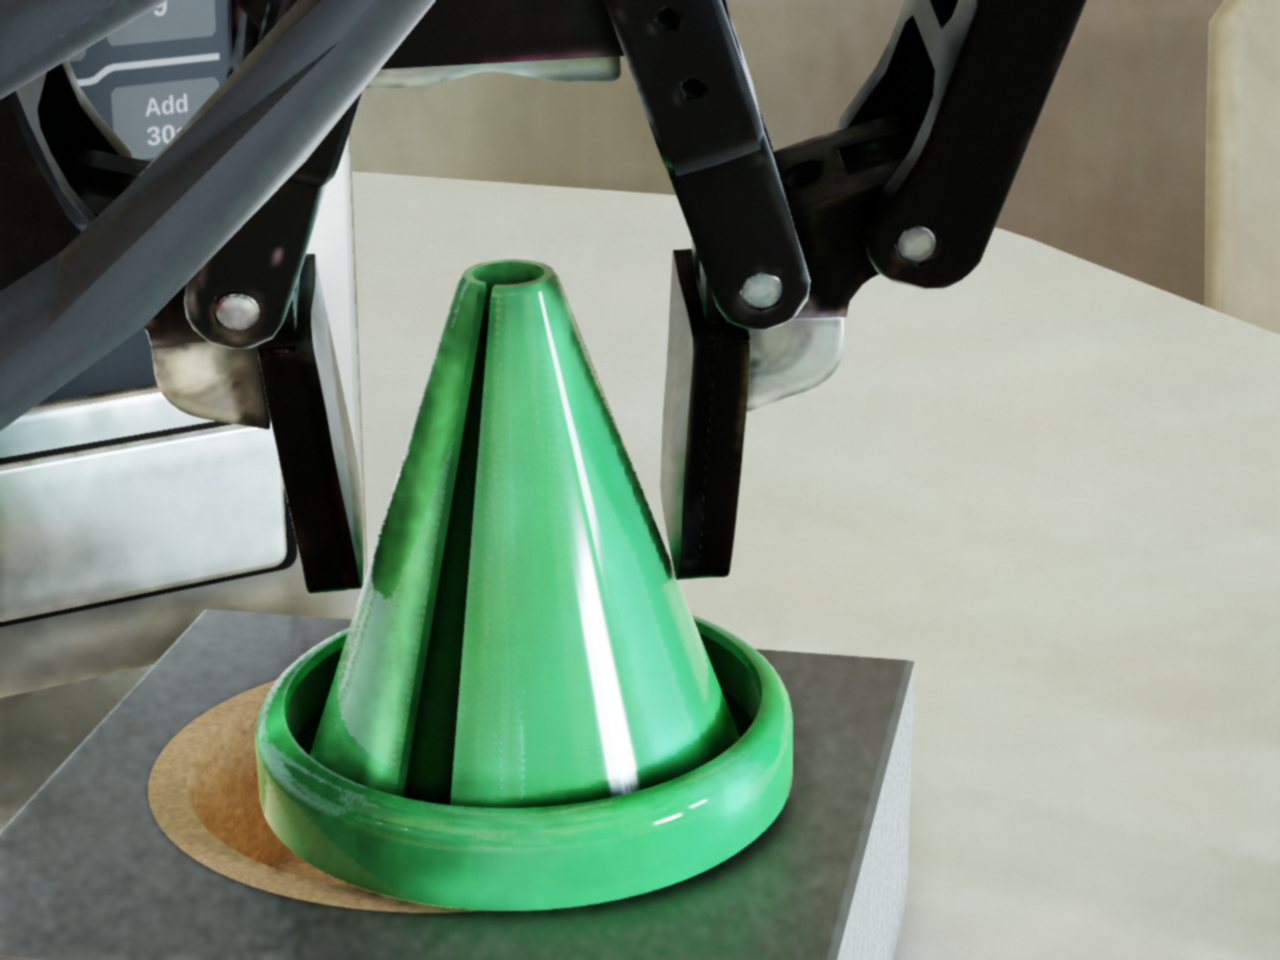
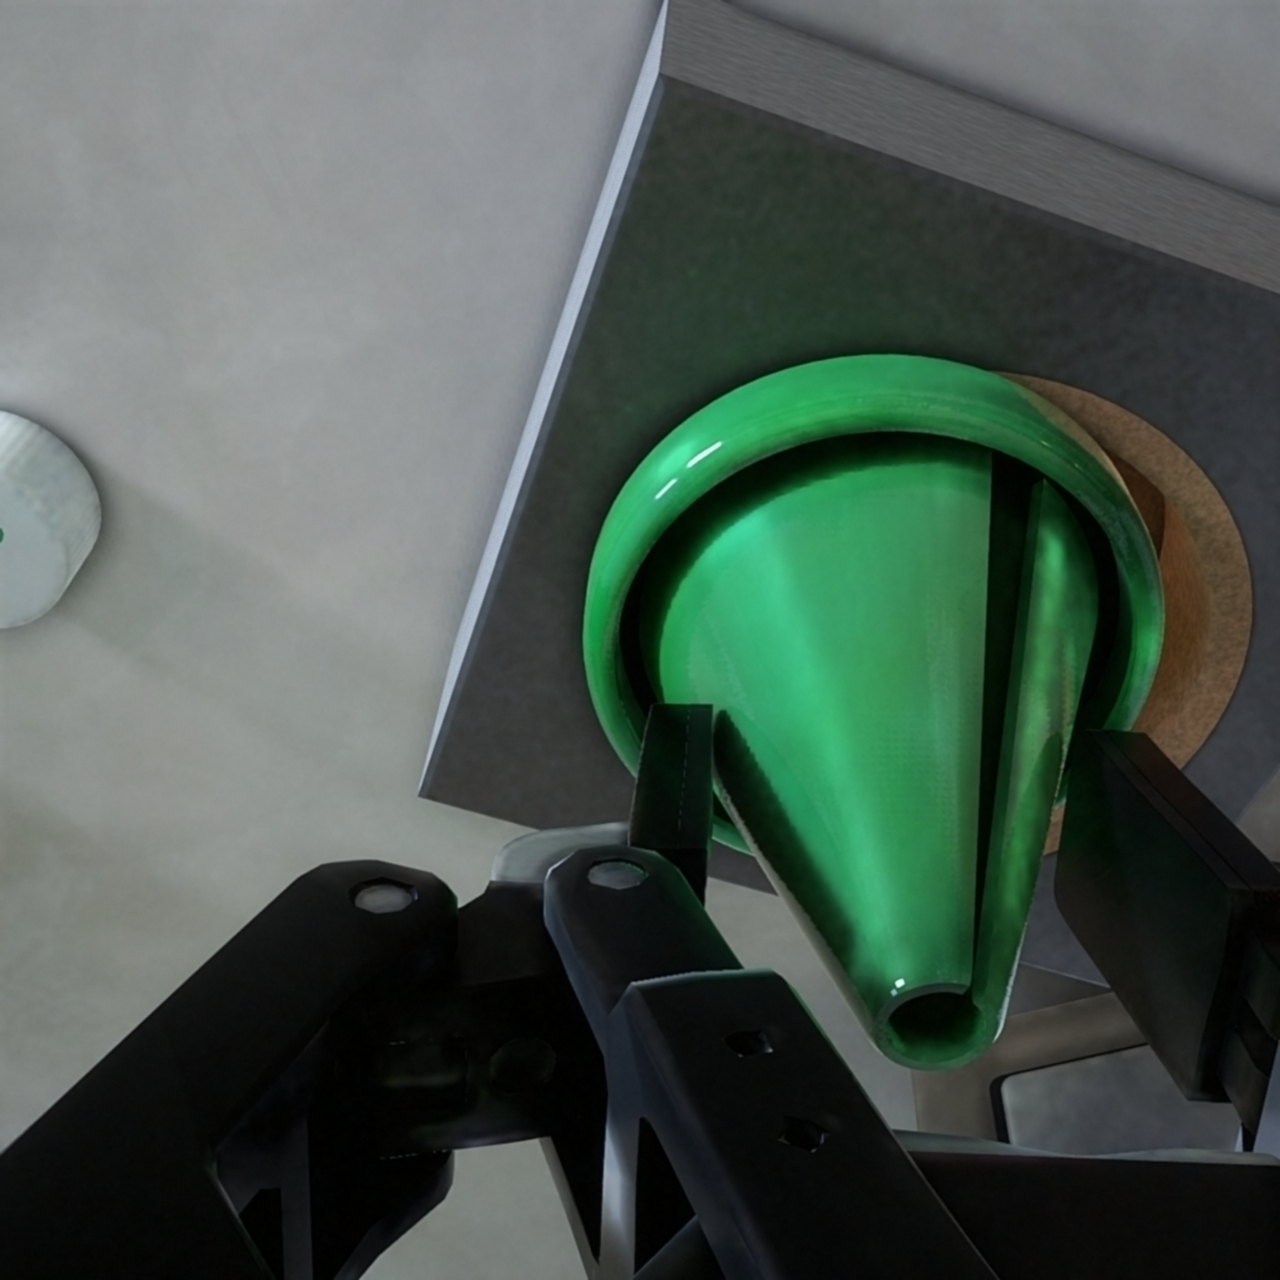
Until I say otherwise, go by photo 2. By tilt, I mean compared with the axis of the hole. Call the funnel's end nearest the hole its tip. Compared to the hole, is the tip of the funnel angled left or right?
Left.
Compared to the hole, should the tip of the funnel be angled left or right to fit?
Right.
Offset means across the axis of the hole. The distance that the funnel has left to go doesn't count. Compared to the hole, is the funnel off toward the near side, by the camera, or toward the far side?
Toward the near side, 9.5 mm.
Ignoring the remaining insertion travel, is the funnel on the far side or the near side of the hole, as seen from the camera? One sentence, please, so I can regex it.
It is on the near side.
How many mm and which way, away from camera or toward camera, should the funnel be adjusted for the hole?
9.5 mm away from the camera.
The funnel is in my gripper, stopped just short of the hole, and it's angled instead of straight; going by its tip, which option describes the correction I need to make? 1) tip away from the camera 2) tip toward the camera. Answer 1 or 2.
2
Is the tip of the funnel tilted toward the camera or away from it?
away
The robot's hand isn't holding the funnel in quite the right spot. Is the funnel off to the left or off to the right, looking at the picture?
It's off to the left.
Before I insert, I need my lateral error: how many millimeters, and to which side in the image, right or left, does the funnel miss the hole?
7.3 mm, left
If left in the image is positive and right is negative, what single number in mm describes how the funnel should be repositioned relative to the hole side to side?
-7.3 mm
